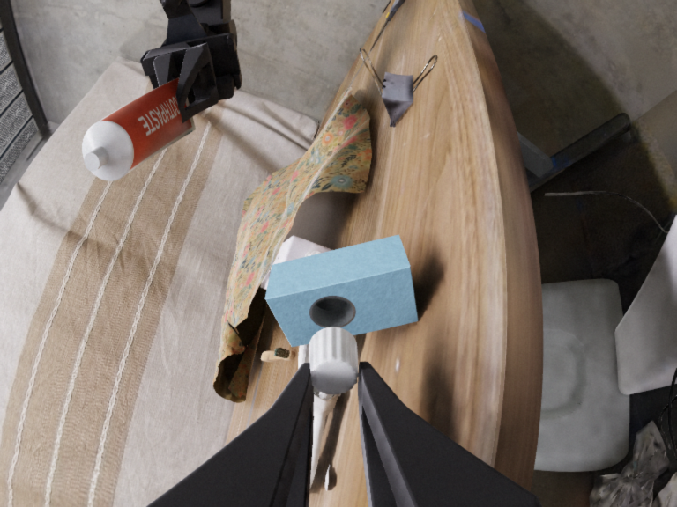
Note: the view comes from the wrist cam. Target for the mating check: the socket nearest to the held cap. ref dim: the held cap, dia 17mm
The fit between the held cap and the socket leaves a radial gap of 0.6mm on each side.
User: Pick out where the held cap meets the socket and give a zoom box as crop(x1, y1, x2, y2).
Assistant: crop(260, 240, 450, 430)
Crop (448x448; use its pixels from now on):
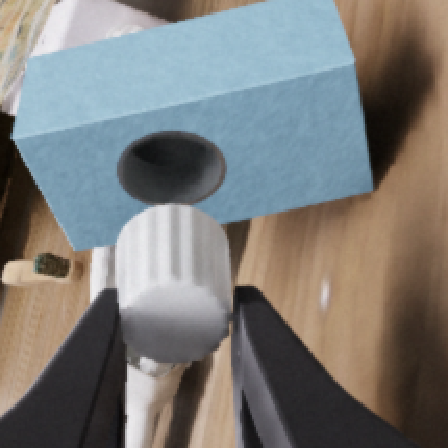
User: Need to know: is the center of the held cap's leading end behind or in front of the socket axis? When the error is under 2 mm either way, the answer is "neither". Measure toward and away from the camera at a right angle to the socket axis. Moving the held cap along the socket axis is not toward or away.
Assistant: in front
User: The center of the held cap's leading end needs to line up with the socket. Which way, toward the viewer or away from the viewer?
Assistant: away
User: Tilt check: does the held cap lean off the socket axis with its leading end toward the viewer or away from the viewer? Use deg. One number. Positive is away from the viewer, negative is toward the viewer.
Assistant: 17
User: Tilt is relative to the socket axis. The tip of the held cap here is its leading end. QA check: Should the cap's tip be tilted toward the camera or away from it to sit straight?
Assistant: The tip should be tilted 17° toward the camera.
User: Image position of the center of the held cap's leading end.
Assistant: [172, 251]
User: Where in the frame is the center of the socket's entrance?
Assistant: [171, 171]
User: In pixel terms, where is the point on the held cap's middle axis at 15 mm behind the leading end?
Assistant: [174, 311]
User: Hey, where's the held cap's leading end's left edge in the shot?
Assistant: [115, 253]
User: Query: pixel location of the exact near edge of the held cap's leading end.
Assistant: [170, 203]
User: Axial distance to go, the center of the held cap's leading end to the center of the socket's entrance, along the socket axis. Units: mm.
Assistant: 27.4 mm
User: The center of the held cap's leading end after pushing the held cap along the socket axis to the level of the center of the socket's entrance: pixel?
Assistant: [168, 132]
